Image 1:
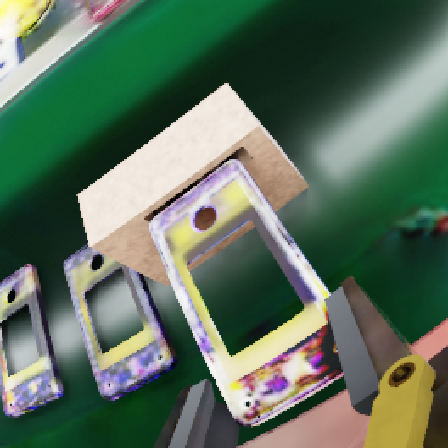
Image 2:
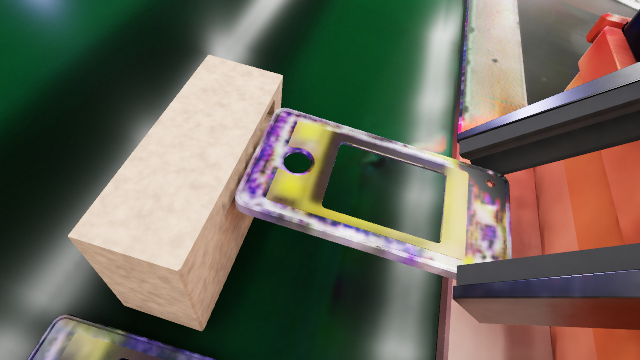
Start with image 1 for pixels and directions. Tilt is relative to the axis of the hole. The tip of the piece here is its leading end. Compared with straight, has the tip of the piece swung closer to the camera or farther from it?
closer
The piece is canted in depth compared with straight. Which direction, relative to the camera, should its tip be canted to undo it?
Away from the camera
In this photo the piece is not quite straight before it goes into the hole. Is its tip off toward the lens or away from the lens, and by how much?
Toward the lens, 2°
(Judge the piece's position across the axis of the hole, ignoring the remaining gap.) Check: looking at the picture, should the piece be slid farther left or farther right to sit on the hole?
Farther right
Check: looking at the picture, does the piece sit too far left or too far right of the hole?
Too far left
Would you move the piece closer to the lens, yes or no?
No
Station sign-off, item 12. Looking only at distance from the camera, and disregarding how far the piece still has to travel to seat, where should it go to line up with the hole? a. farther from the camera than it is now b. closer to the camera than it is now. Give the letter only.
a
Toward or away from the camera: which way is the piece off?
Toward the camera
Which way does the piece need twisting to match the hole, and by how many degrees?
Clockwise, 2°
